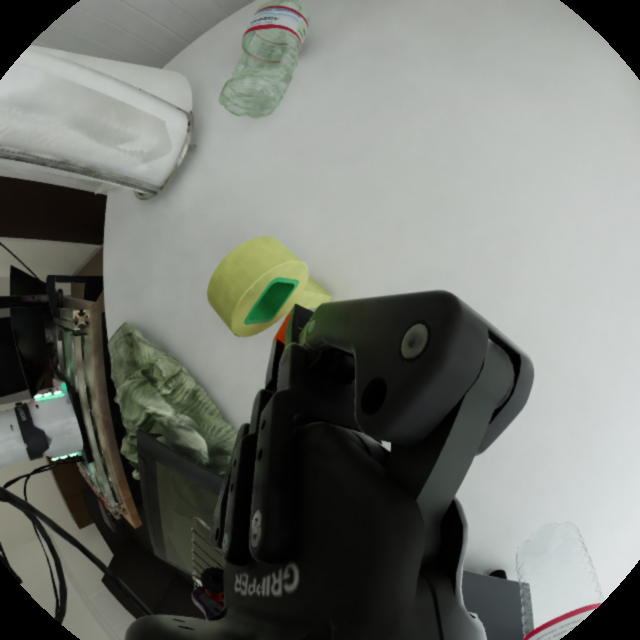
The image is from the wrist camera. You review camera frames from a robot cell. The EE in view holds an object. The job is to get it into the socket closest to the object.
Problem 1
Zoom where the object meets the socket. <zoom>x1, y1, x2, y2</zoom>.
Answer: <zoom>230, 270, 330, 370</zoom>
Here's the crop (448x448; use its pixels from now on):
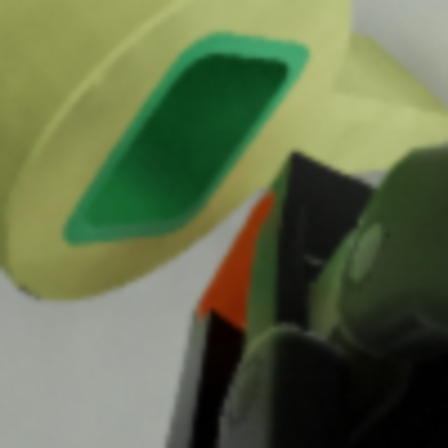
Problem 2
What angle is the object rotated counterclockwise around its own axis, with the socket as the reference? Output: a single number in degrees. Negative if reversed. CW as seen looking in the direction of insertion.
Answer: +8
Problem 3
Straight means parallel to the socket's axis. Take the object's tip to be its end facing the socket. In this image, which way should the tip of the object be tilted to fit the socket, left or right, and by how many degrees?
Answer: Right, 10 degrees
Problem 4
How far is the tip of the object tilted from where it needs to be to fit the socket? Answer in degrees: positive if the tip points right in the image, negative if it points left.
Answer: -10°
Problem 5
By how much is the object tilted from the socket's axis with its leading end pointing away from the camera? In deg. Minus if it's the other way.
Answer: -11
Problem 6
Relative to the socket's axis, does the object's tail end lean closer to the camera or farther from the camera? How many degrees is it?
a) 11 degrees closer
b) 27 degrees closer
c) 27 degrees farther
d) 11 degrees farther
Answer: d
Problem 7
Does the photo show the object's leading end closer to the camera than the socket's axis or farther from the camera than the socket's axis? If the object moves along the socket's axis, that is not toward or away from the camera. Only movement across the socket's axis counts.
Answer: farther
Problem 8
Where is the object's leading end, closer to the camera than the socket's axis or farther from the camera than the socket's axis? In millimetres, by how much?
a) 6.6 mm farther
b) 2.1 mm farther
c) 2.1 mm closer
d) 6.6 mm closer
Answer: a
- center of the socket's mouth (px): (189, 142)
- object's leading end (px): (247, 234)
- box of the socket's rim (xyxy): [73, 50, 299, 229]
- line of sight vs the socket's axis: 65 degrees
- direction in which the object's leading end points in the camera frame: [-0.82, -0.57, 0.06]
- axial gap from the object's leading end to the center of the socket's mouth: 10.1 mm
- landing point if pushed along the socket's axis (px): (190, 175)
